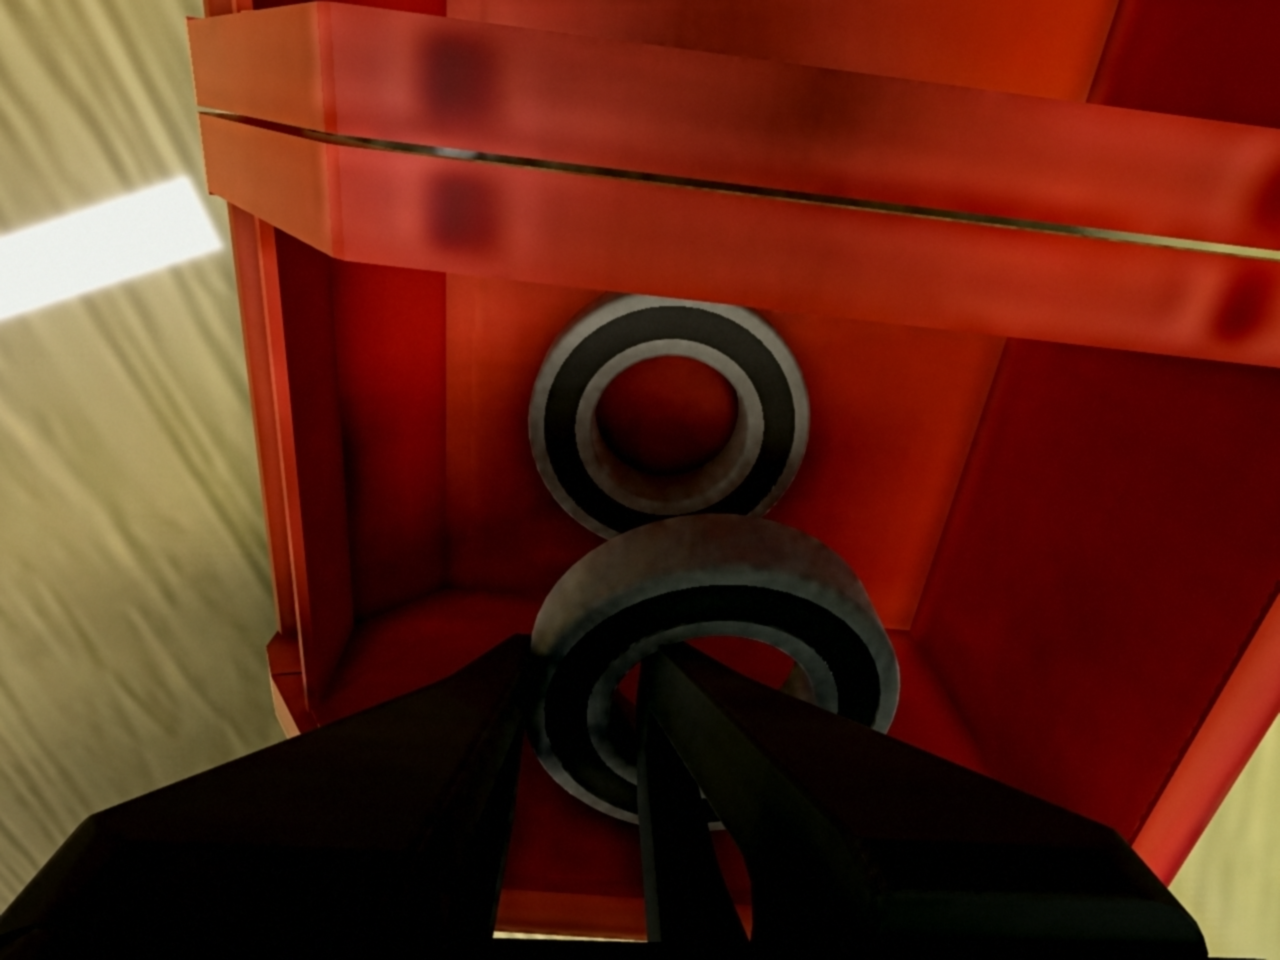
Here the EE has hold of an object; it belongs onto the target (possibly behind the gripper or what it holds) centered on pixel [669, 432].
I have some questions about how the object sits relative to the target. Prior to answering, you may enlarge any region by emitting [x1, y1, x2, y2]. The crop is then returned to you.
[330, 170, 1030, 870]
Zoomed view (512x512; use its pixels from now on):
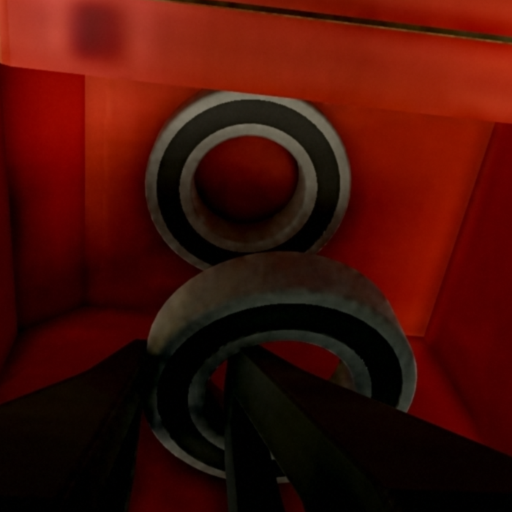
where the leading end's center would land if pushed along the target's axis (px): [260, 268]
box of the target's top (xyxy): [144, 86, 352, 280]
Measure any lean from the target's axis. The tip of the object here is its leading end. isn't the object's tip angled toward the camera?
yes
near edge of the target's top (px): [234, 86]
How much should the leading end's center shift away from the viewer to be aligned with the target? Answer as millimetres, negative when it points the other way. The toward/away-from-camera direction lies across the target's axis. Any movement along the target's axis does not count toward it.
-23.9
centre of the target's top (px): [248, 191]
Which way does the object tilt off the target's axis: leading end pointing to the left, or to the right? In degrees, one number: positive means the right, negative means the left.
-1
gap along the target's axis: 37.7 mm
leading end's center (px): [272, 354]
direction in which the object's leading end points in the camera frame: [-0.04, -0.50, 0.86]
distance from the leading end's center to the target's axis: 23.9 mm
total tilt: 5°
